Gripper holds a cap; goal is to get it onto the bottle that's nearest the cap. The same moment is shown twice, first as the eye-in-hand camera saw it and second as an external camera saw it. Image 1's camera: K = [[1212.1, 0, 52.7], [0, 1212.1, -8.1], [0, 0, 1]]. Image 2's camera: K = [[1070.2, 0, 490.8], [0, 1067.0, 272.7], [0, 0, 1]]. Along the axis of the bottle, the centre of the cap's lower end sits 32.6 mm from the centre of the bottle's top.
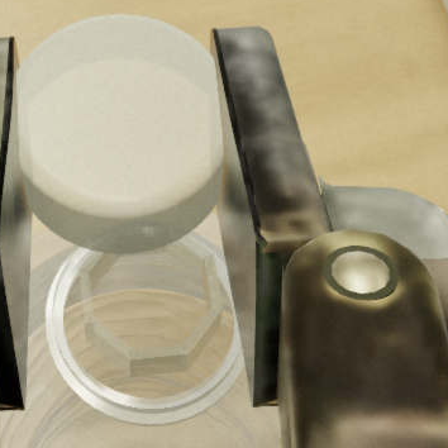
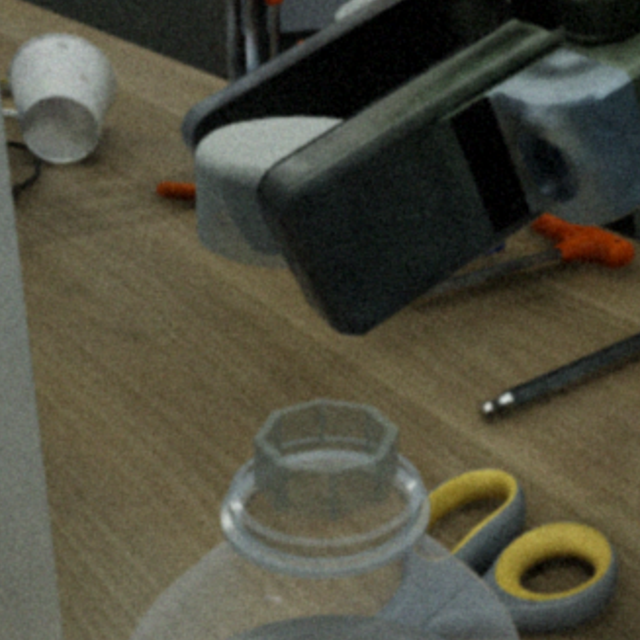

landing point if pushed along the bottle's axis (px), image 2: (303, 452)
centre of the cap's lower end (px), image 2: (302, 229)
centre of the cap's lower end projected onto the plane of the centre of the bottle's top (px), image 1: (124, 255)
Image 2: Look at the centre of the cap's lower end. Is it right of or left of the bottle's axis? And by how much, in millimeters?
left, 3.2 mm
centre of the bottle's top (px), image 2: (327, 433)
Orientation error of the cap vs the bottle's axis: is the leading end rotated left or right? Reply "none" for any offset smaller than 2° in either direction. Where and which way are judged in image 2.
none
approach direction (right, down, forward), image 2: [-0.06, 0.92, 0.38]
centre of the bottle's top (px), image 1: (149, 288)
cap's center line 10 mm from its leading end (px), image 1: (118, 110)
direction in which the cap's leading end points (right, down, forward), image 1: [0.07, 0.56, 0.82]
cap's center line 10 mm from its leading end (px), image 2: (301, 152)
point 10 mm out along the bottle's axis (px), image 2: (327, 370)
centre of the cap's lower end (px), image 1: (121, 151)
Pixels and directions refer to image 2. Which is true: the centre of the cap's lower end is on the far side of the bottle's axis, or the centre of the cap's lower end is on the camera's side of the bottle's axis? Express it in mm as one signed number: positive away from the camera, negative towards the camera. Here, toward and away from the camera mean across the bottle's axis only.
-4.9
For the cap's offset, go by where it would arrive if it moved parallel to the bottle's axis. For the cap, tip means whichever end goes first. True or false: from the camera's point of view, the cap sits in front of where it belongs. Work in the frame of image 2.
True
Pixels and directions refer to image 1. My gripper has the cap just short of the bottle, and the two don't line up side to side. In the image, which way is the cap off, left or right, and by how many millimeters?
Left, 3.5 mm
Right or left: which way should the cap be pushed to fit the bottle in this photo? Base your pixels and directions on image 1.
It should be pushed to the right.
